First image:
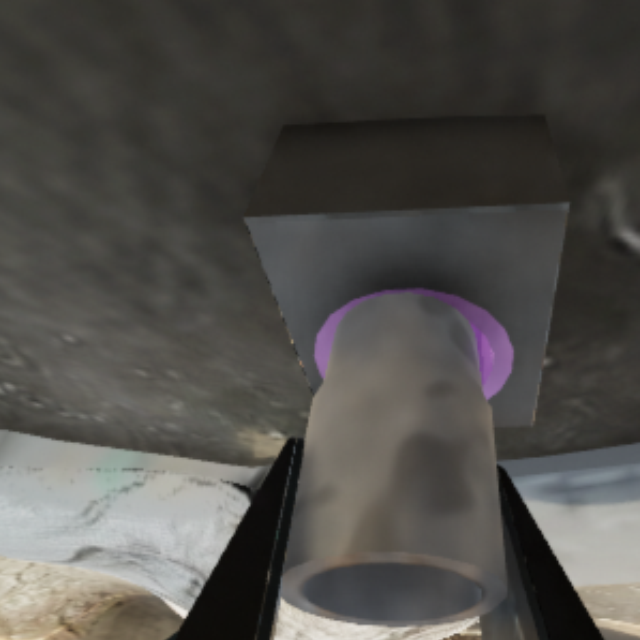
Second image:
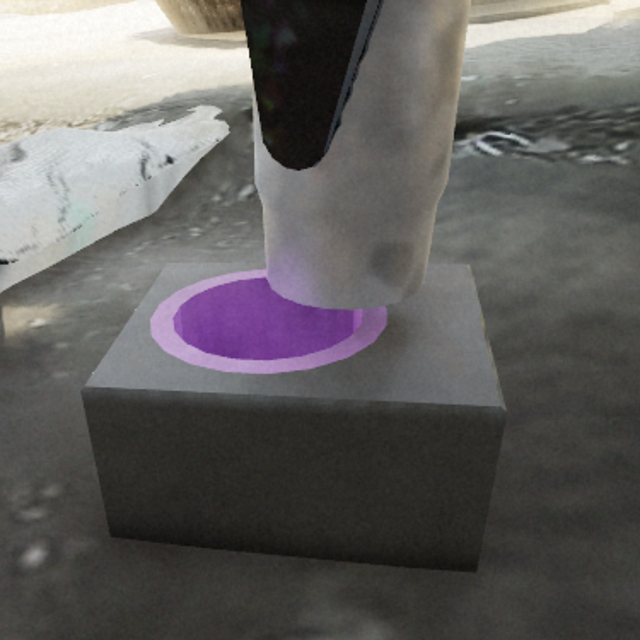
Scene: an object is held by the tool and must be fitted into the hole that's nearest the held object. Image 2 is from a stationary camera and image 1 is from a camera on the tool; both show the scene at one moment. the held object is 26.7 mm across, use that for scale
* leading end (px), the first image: [405, 346]
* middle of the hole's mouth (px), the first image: [414, 363]
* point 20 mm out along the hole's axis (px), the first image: [409, 453]
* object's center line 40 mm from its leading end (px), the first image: [392, 595]
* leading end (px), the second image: [344, 275]
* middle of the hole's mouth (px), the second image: [266, 314]
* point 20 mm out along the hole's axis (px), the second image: [262, 192]
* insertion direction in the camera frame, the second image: [0.09, 0.83, 0.54]
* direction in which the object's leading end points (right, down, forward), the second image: [0.07, 0.83, 0.56]
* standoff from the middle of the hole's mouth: 7 mm
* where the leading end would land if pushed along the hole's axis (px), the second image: [343, 315]
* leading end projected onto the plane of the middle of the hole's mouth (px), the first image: [407, 318]

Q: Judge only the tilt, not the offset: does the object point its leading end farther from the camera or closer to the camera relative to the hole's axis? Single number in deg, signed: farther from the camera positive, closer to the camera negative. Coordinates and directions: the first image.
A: 1

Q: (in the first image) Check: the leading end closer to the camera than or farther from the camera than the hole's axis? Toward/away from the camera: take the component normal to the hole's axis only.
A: closer

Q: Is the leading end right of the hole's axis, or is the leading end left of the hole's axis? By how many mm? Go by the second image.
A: right, 12 mm

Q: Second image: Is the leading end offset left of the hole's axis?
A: no
